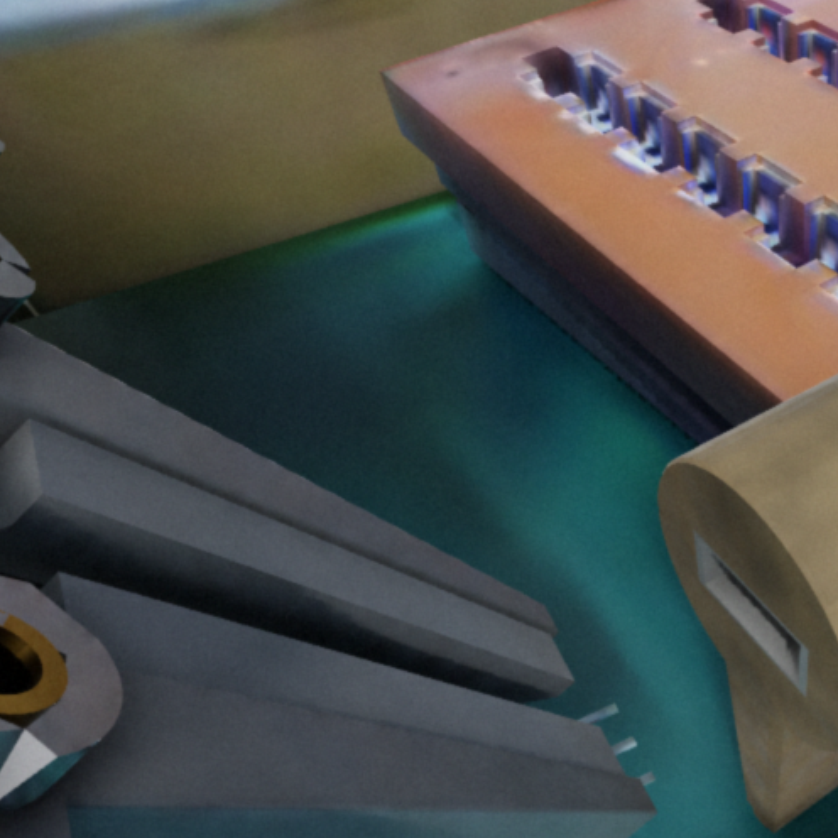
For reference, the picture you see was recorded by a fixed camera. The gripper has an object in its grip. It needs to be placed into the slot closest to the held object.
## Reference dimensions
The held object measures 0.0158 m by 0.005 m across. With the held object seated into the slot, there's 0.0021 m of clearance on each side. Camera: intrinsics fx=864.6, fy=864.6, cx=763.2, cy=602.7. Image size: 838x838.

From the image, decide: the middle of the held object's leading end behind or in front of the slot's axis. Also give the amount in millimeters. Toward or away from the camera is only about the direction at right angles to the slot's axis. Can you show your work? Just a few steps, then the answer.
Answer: Leading end at (634, 740), slot at (748, 612)
Gap along the axis ≈ 18.4 mm
Pushed straight in, it lands at (749, 666)
Its miss has a component of 28.5 px away from the viewer
Scale that way ≈ 2.45 px/mm
Offset = 28.5 / 2.45 = 11.6 mm
=> behind, 11.6 mm
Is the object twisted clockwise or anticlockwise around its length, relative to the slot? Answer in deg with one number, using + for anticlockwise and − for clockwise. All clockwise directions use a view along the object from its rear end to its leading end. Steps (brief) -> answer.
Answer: Across its leading end, its midline runs from (615, 704) to (655, 778)
Matched to the slot, that would run from (615, 706) to (655, 777)
So it's rolled about 4° clockwise
=> -4
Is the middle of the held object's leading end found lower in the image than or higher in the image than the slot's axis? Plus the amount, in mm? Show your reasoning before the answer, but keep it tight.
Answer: Leading end at (634, 740), slot at (748, 612)
Gap along the axis ≈ 18.4 mm
Pushed straight in, it lands at (749, 666)
Its miss has a component of 46.0 px toward the bottom of the picture
Scale that way ≈ 7.72 px/mm
Offset = 46.0 / 7.72 = 6.0 mm
=> lower, 6.0 mm
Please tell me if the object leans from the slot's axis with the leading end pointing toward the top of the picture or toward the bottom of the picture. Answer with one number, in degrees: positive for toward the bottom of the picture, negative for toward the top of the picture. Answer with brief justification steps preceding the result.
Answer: Leading end at (634, 740)
10 mm back along its center line: (561, 775)
If it were straight, that would be at (566, 784)
The difference has a component of 10.6 px toward the top of the picture
At about 8.05 px/mm, that's 10.6 / 8.05 = 1.3 mm
Its rear end leans asin(1.3 / 10) = 7° that way, so its leading end points toward the bottom of the picture
=> 7
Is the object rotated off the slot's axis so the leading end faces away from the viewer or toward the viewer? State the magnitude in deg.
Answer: toward, 1°
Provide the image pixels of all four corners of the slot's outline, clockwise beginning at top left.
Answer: (700, 539), (800, 645), (798, 686), (705, 584)
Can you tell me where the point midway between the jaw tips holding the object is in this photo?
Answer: (510, 757)
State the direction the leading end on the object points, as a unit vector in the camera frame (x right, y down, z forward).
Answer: [0.86, -0.38, 0.34]
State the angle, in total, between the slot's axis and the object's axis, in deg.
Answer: 8°
